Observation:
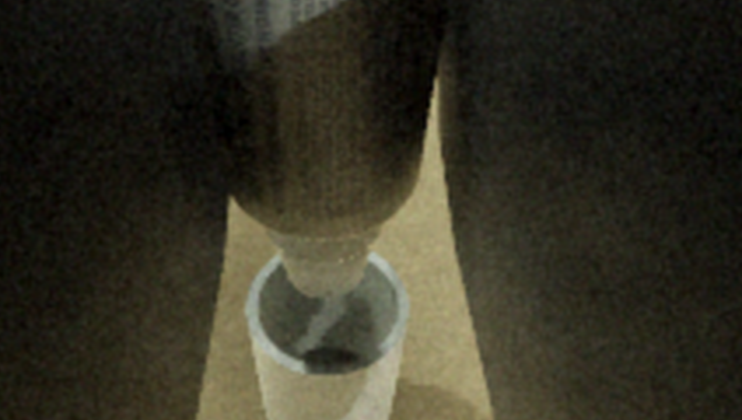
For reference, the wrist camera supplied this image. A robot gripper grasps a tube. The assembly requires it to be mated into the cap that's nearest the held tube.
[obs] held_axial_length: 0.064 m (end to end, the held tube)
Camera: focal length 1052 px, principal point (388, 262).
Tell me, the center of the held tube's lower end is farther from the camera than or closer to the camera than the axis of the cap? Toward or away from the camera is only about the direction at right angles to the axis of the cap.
Farther

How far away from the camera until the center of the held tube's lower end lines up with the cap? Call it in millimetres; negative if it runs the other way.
-2

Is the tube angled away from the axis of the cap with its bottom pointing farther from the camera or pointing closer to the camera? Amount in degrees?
Farther, 1°
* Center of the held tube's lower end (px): (325, 271)
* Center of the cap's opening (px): (328, 305)
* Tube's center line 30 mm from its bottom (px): (321, 26)
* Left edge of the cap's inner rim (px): (258, 304)
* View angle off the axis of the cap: 33°
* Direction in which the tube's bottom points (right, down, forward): [-0.04, 0.56, 0.83]
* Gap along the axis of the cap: 3 mm
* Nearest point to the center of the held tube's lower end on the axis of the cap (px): (328, 287)
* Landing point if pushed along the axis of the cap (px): (325, 288)
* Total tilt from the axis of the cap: 2°
